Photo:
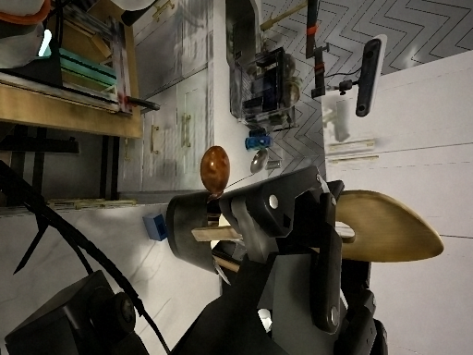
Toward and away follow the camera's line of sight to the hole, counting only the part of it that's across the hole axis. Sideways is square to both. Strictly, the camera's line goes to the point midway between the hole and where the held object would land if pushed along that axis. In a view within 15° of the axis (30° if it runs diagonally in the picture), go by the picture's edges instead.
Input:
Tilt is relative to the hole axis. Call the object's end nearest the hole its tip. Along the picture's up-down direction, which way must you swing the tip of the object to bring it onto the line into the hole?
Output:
Upward
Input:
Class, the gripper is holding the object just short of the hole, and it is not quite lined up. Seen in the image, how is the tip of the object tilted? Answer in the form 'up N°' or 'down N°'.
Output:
down 6°
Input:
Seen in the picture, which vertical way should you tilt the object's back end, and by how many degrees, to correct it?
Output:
Down, 6°
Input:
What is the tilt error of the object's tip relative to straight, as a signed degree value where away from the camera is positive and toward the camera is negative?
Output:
+22°
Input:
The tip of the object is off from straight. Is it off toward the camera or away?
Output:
away
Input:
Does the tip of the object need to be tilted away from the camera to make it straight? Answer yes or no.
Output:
no
